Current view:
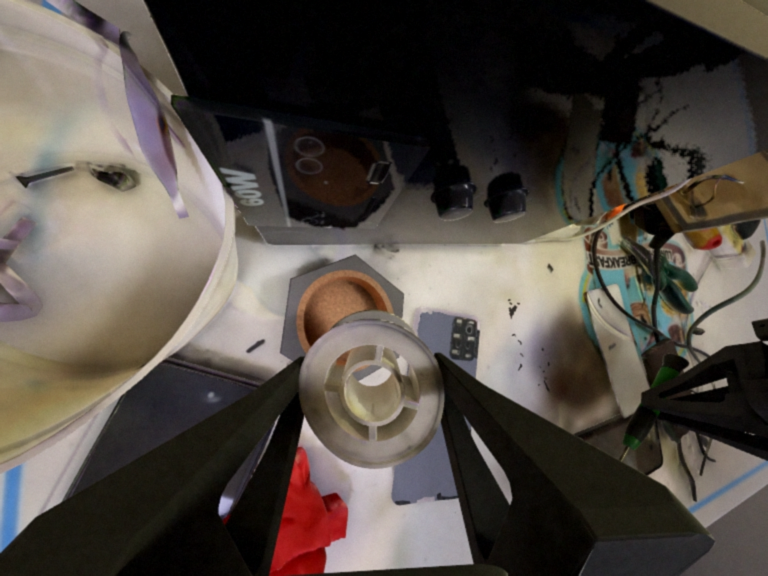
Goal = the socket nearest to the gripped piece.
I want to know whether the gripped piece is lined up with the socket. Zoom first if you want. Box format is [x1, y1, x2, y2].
[220, 240, 520, 540]
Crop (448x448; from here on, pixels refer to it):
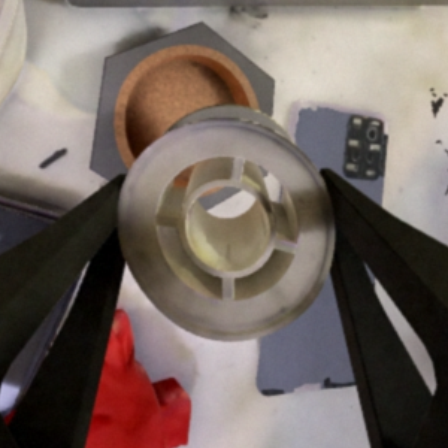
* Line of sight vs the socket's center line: 13°
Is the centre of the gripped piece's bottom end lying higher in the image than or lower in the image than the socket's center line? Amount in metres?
Lower, 0.0224 m
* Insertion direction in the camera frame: [-0.35, 0.09, 0.93]
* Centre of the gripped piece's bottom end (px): (227, 188)
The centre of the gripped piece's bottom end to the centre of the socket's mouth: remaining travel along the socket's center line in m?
Can't tell exactly when looking along the axis: roughly 0.0370 to 0.0550 m. A look from the side would help.
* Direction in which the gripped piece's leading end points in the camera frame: [-0.03, 0.01, 1.00]
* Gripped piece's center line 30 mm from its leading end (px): (225, 223)
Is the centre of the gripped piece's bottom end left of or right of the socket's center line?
Right
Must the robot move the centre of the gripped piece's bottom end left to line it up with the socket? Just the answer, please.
Yes
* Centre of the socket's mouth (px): (191, 120)
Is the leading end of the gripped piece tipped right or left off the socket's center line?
Right
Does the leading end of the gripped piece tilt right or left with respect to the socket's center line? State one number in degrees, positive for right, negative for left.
19
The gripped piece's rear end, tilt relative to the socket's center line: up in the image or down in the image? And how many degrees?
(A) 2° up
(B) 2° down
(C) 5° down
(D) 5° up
C
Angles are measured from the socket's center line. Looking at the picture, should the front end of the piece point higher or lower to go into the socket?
lower
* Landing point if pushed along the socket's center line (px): (199, 170)
